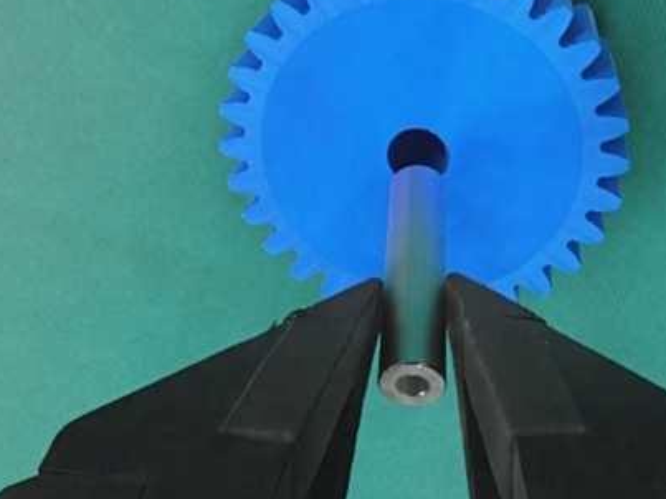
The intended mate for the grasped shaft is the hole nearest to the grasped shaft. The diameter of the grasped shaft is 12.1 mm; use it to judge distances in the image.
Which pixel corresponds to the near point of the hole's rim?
(424, 130)
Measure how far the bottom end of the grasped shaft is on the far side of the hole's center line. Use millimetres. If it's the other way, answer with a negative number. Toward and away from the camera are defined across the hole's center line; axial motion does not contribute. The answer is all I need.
0
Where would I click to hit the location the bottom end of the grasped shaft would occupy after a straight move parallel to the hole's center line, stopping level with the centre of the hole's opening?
(424, 158)
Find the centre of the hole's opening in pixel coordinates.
(417, 156)
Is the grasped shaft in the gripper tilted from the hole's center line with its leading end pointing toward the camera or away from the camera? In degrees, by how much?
13° toward
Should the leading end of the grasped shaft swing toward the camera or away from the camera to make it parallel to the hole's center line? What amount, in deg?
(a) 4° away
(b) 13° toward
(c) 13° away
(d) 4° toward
c
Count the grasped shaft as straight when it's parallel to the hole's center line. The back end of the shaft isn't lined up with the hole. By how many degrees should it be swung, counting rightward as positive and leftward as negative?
-8°
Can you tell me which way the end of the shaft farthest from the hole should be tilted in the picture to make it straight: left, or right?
Left
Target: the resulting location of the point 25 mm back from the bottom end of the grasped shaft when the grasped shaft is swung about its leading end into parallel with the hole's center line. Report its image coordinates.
(403, 242)
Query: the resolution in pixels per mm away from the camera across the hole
3.8
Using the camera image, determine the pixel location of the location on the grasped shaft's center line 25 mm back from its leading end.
(415, 267)
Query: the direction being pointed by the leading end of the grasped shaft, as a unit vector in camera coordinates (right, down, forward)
[0.05, -0.62, 0.78]
